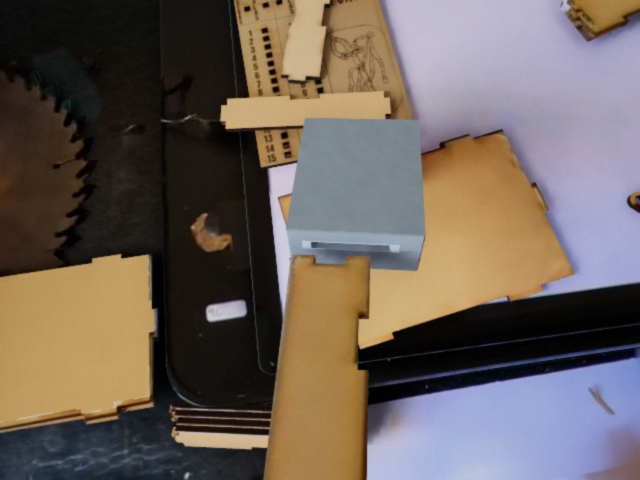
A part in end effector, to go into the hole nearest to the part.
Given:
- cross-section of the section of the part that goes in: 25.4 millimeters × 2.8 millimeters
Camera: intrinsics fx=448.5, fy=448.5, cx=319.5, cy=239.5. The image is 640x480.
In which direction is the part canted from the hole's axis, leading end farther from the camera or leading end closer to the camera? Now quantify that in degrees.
4.5° closer
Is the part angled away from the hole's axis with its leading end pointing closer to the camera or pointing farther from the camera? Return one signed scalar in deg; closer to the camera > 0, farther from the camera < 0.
4.5
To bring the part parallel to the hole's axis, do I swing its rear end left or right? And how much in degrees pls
1.1° left
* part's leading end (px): (330, 257)
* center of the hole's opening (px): (350, 246)
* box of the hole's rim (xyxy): [310, 241, 390, 251]
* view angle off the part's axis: 60.4°
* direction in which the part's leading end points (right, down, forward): [0.07, -0.85, 0.53]
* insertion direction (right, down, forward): [0.09, -0.80, 0.59]
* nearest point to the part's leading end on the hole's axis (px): (349, 260)
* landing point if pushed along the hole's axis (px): (331, 243)
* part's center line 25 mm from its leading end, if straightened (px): (323, 328)
